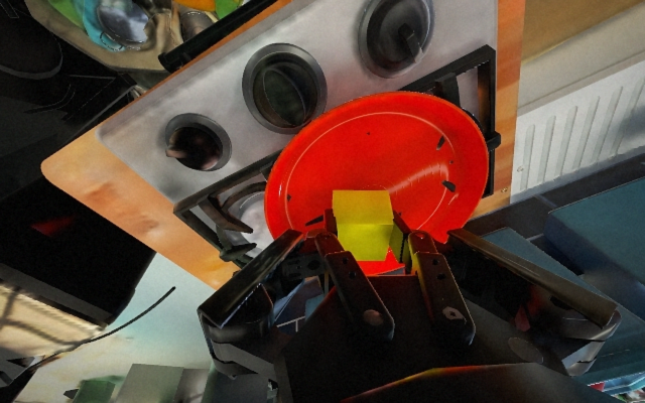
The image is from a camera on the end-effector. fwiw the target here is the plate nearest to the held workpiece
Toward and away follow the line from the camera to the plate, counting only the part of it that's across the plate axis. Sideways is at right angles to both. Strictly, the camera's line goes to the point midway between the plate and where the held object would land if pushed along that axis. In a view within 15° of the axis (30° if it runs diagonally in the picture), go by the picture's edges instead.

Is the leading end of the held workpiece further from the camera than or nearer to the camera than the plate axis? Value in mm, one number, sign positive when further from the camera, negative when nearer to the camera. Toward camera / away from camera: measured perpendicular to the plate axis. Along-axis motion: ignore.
-16
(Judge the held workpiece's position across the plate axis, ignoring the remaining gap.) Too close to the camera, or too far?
Too close.
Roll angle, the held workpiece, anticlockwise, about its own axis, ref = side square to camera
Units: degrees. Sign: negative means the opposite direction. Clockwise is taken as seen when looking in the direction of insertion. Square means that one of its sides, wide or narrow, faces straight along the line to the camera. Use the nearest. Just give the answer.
-14
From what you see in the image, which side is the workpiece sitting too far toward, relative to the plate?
The left
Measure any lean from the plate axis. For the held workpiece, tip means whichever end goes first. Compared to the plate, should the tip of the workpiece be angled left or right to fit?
Left.
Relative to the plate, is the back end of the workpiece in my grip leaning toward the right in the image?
No
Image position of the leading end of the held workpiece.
[357, 210]
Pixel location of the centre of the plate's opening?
[376, 211]
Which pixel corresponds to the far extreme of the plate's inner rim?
[397, 267]
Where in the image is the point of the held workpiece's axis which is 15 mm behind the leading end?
[360, 224]
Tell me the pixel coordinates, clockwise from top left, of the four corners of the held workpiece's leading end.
[332, 189], [388, 190], [379, 228], [331, 228]
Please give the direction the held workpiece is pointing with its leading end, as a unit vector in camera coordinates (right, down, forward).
[0.00, -0.62, 0.79]
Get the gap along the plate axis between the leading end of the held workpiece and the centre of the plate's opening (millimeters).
9
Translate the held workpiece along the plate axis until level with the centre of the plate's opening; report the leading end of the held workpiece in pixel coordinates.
[355, 203]
